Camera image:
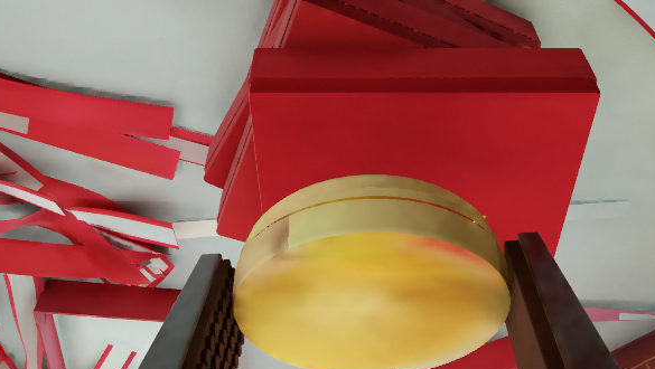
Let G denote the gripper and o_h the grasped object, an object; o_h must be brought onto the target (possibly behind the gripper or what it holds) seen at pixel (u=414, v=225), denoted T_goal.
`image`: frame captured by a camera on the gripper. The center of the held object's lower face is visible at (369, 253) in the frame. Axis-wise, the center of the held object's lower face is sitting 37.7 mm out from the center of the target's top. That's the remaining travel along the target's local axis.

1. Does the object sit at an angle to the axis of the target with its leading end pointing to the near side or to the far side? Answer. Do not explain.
Near side

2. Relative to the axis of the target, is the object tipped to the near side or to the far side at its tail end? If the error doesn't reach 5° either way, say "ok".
Far side

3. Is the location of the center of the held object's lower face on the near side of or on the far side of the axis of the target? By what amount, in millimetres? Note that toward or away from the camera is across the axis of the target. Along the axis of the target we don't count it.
26.6 mm to the near side

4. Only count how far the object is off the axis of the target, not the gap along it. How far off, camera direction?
26.6 mm too close to the camera.
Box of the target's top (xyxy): [246, 91, 604, 324]
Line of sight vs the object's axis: 54°
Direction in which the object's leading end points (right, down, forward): [-0.02, -0.80, 0.60]
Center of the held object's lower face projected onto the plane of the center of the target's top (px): (365, 156)
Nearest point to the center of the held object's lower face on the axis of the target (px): (426, 323)
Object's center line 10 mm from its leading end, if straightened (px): (371, 285)
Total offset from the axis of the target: 29.2 mm
